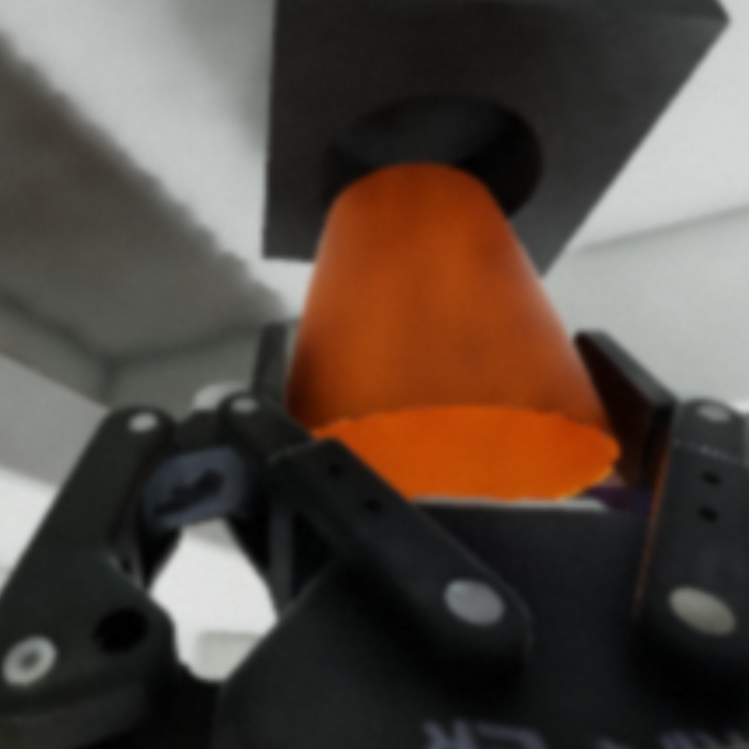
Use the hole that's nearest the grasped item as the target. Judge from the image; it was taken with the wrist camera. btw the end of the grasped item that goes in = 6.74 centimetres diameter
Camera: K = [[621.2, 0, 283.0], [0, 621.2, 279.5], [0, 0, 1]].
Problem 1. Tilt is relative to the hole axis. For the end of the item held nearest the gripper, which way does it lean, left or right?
right
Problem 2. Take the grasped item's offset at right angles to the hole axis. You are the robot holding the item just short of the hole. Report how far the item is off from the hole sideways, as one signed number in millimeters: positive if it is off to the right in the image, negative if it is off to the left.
-6.6 mm
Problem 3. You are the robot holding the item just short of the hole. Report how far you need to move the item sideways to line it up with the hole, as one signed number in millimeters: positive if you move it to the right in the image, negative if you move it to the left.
+6.6 mm
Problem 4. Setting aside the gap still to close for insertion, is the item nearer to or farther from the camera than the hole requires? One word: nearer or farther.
nearer
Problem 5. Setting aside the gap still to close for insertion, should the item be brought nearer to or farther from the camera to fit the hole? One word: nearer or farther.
farther
